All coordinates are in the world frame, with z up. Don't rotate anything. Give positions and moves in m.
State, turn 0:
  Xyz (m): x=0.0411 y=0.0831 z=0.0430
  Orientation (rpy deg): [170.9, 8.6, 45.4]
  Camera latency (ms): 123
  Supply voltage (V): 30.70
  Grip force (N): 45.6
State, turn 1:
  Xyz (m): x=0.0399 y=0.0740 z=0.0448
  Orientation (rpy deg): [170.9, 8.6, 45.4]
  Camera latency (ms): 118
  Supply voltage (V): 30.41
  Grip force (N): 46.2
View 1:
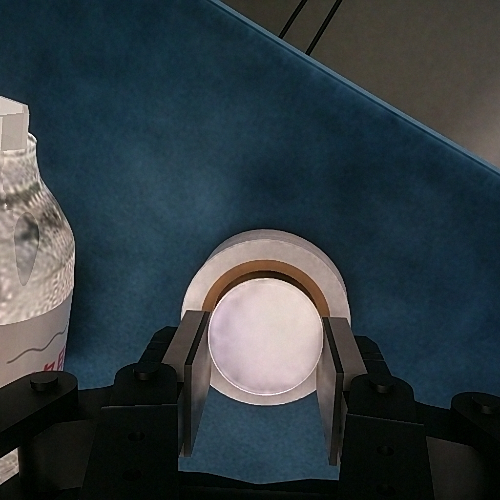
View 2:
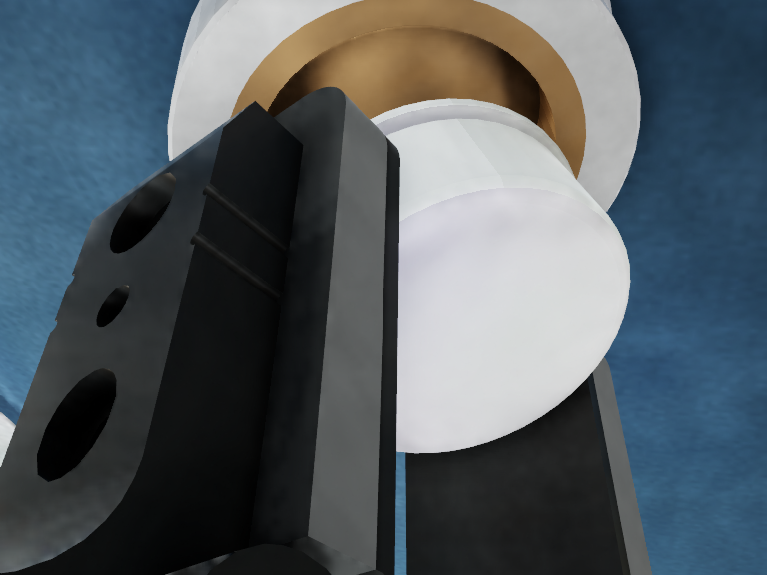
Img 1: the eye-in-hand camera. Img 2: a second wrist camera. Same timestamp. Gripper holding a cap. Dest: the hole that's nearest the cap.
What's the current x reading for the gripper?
0.0399
